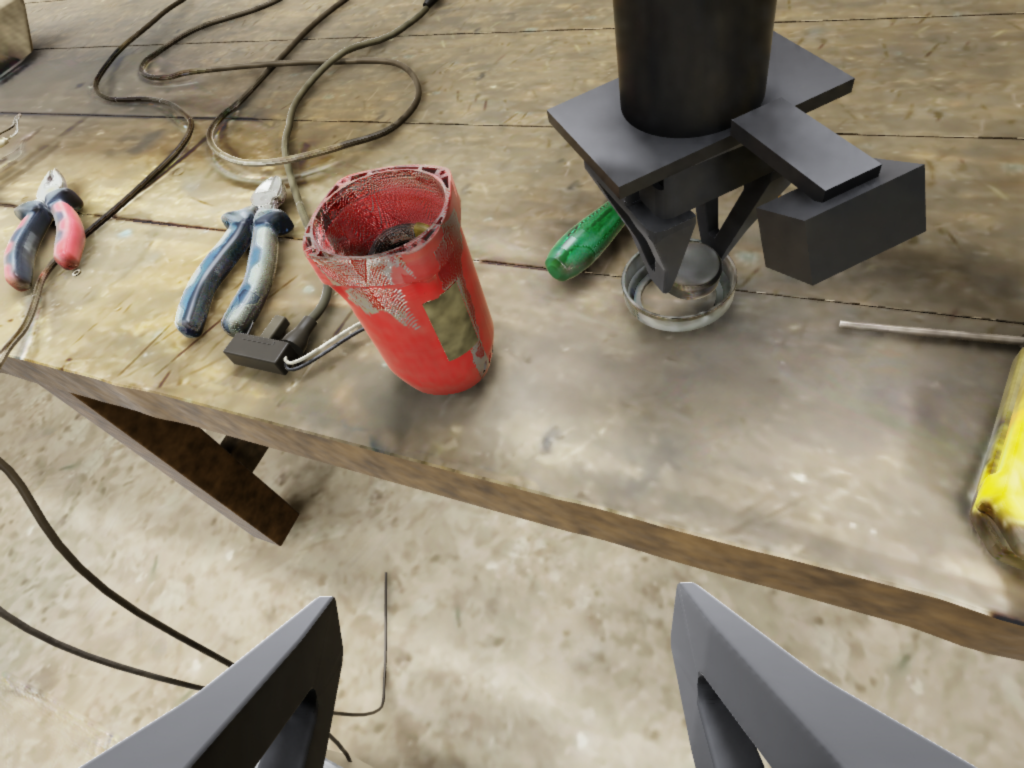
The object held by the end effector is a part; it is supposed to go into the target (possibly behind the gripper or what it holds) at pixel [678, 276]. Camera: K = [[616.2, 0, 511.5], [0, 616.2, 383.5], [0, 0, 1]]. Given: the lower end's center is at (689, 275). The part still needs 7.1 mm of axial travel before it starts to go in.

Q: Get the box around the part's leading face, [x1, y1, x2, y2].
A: [659, 252, 719, 300]
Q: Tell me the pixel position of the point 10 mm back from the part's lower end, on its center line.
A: (691, 264)
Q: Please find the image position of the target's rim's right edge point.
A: (734, 274)
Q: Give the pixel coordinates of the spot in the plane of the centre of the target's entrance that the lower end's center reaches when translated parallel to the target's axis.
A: (688, 285)
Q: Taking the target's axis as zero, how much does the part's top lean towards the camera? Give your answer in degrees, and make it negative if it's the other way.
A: +9
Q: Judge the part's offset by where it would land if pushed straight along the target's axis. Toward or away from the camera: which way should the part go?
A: Away from the camera
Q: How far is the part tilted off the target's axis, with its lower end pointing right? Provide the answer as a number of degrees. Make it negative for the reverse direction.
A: -5
